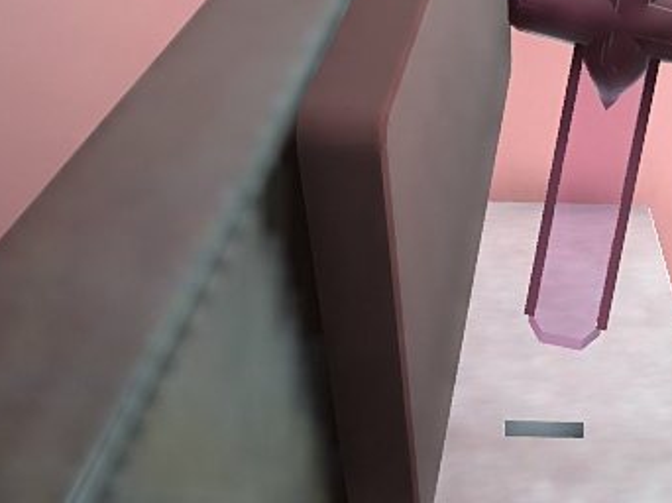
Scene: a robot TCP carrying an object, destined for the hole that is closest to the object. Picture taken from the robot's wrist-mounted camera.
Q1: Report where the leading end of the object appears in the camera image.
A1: (561, 341)
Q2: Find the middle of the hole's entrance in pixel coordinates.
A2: (543, 429)
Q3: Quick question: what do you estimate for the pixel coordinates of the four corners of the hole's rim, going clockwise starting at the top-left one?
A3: (504, 420), (583, 422), (584, 438), (502, 436)
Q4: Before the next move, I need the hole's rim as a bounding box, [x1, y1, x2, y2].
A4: [502, 420, 584, 438]
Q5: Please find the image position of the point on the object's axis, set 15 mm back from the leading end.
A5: (597, 155)
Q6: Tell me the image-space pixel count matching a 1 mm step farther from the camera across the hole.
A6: 5.5
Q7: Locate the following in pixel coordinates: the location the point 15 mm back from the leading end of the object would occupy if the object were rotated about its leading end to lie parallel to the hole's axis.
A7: (566, 150)
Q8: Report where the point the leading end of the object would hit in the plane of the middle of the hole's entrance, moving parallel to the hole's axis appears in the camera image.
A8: (557, 491)
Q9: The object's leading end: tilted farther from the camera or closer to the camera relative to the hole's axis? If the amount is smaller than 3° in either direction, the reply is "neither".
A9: neither
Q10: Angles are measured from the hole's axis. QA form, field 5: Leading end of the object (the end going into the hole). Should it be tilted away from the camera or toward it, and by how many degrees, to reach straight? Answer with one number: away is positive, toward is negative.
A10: -1.9°
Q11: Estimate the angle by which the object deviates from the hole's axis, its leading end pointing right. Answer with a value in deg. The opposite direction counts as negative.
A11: -9.0
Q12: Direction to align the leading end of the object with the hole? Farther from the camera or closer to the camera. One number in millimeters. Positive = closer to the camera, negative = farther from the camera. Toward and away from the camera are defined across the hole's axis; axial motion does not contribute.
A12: -10.0
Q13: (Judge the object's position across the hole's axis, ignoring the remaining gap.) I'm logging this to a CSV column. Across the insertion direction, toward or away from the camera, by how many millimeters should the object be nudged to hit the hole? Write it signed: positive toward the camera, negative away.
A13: -10.0
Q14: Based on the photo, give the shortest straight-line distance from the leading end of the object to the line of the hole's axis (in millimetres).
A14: 10.1
